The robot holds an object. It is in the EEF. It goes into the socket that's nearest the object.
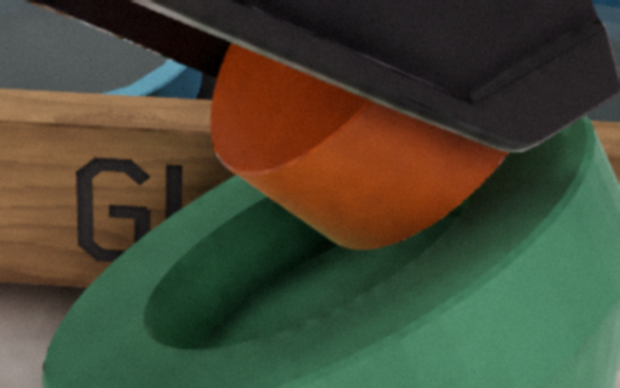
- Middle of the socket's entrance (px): [306, 244]
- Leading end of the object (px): [438, 96]
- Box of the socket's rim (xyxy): [143, 146, 475, 349]
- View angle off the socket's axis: 69°
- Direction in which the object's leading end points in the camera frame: [0.77, 0.48, 0.42]
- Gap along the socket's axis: 8.6 mm
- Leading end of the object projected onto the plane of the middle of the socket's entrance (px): [472, 168]
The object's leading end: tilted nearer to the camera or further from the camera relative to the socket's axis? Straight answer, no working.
Further
